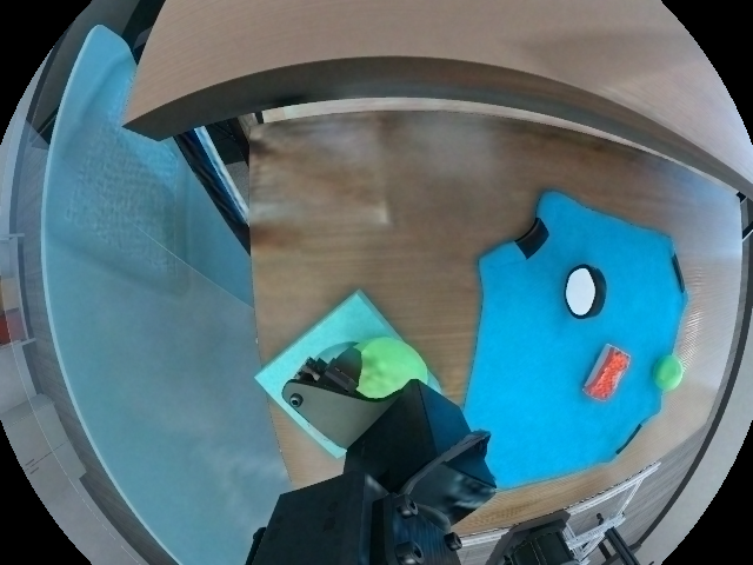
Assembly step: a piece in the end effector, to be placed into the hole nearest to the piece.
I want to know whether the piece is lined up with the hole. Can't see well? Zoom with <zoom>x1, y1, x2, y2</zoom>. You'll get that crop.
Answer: <zoom>280, 240, 510, 470</zoom>
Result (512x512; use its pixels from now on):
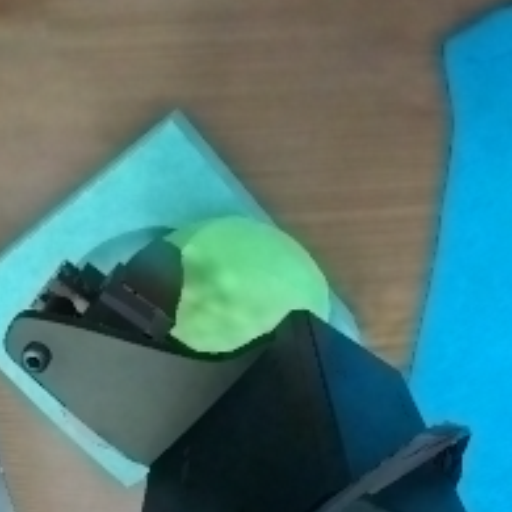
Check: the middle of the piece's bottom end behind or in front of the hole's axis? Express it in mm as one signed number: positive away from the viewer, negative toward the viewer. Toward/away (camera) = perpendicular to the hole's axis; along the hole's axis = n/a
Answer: -9
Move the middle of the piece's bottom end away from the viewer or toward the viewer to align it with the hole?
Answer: away
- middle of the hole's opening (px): x=159, y=324
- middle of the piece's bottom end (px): x=225, y=312
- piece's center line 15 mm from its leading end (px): x=225, y=334
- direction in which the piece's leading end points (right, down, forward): [0.02, -0.10, 0.99]
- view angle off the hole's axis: 29.5 degrees
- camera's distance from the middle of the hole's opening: 20.4 cm
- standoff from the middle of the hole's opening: 3 mm
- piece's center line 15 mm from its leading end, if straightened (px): x=225, y=335
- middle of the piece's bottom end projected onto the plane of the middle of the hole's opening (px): x=226, y=308
